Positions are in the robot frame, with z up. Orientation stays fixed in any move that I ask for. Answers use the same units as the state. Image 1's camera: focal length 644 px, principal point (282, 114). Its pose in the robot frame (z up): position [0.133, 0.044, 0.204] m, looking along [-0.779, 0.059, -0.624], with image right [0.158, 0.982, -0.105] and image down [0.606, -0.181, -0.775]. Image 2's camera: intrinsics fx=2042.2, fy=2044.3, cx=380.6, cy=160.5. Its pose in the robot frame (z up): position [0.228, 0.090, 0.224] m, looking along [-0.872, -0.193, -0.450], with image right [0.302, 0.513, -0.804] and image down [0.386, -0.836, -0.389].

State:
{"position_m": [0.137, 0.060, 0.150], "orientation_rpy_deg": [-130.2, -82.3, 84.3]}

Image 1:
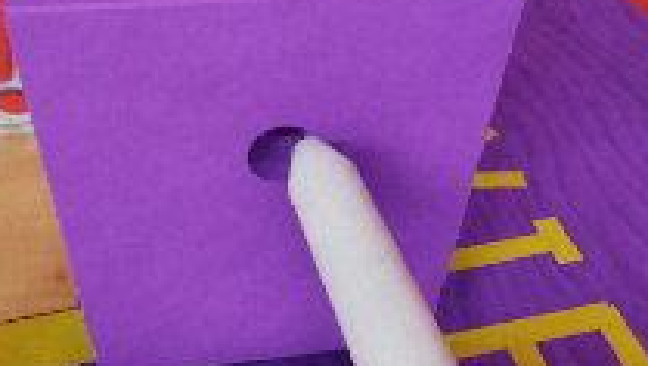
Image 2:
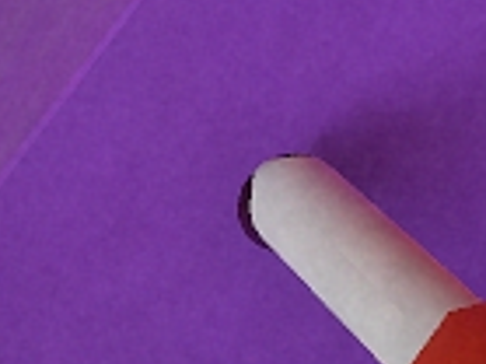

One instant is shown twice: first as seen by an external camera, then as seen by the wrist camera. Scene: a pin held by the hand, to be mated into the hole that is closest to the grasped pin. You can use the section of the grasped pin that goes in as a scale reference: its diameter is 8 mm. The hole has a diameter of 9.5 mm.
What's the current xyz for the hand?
[0.137, 0.060, 0.150]
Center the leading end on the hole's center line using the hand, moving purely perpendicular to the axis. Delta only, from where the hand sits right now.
[0.000, -0.003, -0.005]
